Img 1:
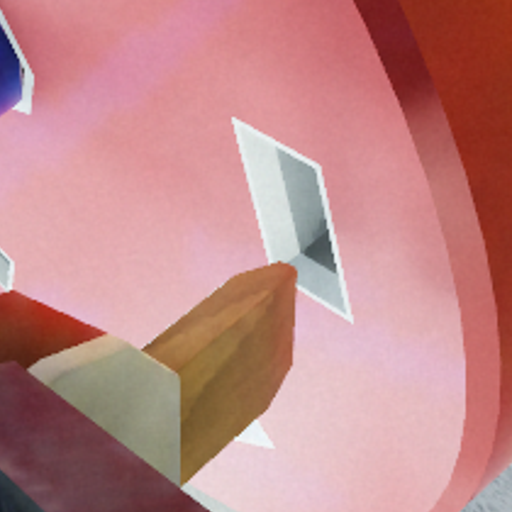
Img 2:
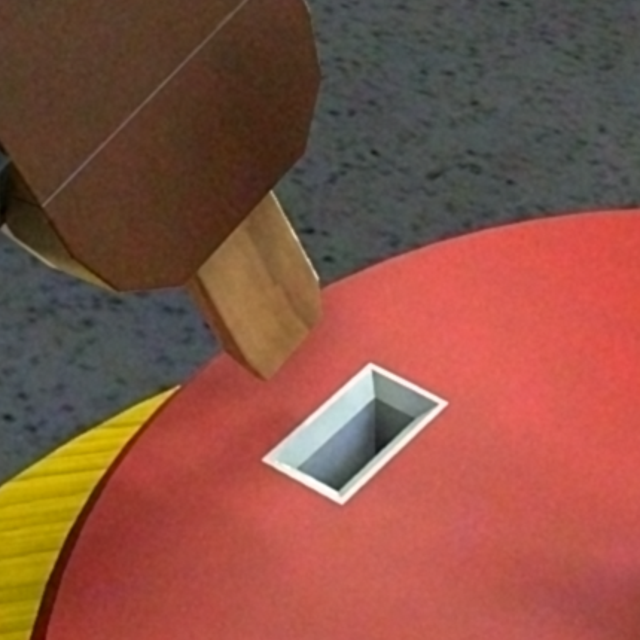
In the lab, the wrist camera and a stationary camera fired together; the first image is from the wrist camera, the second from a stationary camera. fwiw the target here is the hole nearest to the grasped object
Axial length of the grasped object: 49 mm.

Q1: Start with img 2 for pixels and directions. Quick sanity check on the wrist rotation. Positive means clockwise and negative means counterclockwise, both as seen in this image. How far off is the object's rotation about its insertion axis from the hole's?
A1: 3°
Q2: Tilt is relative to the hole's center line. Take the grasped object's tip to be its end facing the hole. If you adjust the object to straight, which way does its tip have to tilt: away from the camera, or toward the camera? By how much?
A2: Toward the camera, 4 degrees
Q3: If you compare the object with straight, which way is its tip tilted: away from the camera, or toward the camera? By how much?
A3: Away from the camera, 4 degrees
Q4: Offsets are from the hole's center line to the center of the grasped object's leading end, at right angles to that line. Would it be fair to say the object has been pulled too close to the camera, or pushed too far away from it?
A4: pushed
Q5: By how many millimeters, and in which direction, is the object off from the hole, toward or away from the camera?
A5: 3 mm away from the camera
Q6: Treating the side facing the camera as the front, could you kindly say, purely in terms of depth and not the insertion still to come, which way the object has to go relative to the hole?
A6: Toward the front
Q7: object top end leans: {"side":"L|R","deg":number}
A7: {"side":"L","deg":20}
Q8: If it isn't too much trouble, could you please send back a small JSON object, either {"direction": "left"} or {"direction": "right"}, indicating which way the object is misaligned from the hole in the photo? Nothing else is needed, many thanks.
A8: {"direction": "left"}
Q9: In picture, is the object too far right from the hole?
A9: No
